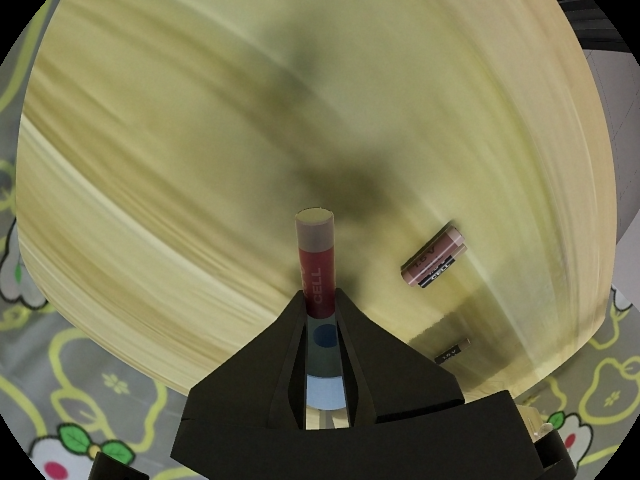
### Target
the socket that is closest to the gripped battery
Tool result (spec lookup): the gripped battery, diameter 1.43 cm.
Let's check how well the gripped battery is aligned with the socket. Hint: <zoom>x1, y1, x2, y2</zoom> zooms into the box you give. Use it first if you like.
<zoom>230, 210, 440, 420</zoom>
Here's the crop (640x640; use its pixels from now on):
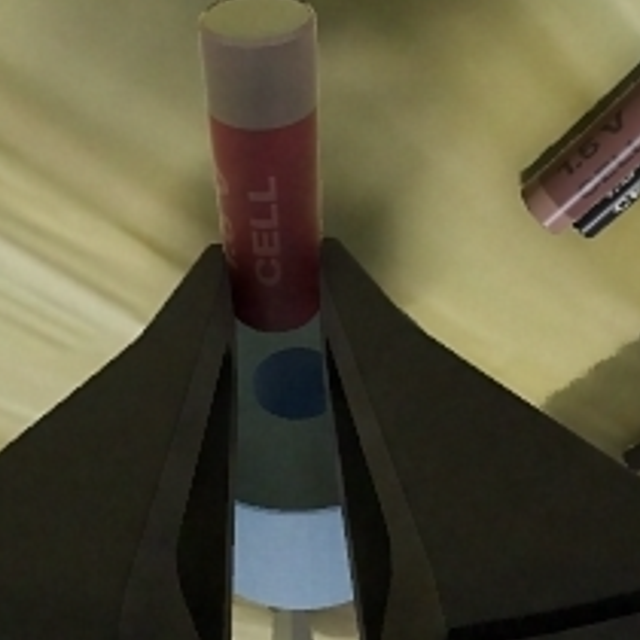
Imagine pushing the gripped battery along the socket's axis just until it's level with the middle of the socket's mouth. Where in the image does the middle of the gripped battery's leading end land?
(282, 395)
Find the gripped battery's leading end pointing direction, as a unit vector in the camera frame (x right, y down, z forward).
[0.05, 0.85, 0.52]
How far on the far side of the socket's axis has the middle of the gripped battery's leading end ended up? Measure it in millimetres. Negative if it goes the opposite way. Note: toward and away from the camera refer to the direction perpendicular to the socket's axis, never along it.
-3
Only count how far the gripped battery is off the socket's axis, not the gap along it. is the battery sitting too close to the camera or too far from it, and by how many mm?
too close to the camera, 3 mm
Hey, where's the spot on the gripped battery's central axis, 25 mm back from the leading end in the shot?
(268, 182)
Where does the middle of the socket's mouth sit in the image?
(297, 382)
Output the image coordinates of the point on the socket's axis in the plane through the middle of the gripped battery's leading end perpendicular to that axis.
(294, 291)
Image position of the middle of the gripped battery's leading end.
(276, 306)
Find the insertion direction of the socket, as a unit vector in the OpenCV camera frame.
[0.04, 0.86, 0.51]
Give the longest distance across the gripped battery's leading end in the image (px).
88
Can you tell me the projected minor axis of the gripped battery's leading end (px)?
64
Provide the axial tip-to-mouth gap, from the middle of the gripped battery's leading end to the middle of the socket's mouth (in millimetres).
24
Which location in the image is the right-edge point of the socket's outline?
(344, 379)
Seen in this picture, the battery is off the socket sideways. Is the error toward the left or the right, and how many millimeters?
Toward the left, 3 mm
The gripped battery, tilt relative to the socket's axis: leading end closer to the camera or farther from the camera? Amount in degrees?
0 degrees
